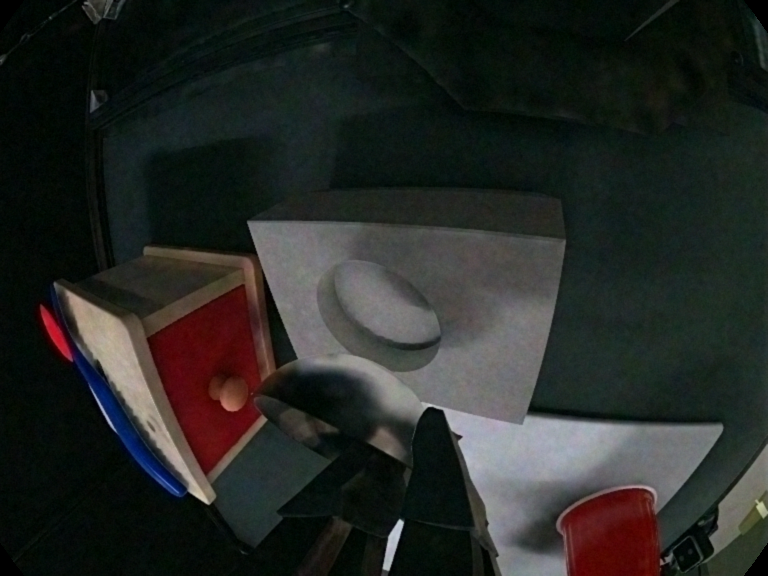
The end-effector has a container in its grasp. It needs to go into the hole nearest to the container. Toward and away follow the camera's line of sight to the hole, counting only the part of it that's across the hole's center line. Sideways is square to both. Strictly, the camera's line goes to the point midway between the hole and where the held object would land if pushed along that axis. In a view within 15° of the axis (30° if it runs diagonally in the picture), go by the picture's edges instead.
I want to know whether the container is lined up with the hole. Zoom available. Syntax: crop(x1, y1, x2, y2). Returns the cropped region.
crop(250, 110, 630, 490)
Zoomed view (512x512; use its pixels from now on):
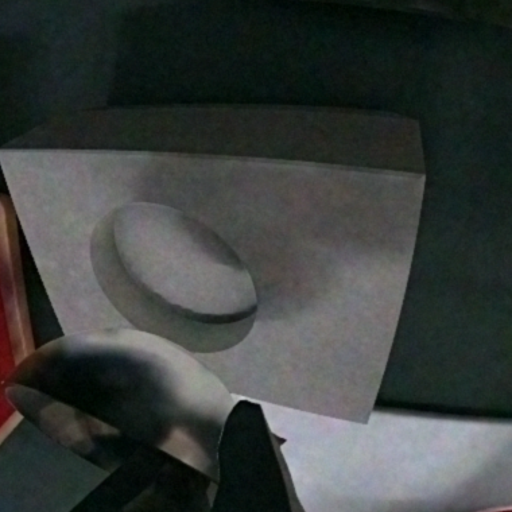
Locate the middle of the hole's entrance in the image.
(166, 285)
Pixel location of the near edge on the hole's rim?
(205, 224)
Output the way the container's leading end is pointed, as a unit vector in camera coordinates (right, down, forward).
[0.39, -0.67, 0.63]
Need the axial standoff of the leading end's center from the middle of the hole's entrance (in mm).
29.5 mm
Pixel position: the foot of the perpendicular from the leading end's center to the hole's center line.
(109, 360)
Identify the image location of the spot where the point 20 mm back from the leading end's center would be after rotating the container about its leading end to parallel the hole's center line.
(112, 438)
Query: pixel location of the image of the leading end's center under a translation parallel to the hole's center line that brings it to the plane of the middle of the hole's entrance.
(216, 282)
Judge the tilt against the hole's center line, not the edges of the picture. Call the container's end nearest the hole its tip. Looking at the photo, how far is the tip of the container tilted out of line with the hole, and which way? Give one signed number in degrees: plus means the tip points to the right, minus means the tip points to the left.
-6°
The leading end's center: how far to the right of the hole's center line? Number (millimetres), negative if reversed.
10.2
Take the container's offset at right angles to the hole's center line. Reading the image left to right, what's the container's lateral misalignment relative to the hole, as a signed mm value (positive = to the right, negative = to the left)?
+10.2 mm
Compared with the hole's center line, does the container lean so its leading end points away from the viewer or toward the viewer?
Toward
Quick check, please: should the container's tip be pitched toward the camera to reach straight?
No
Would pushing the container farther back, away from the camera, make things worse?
No
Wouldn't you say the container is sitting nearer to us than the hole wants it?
Yes
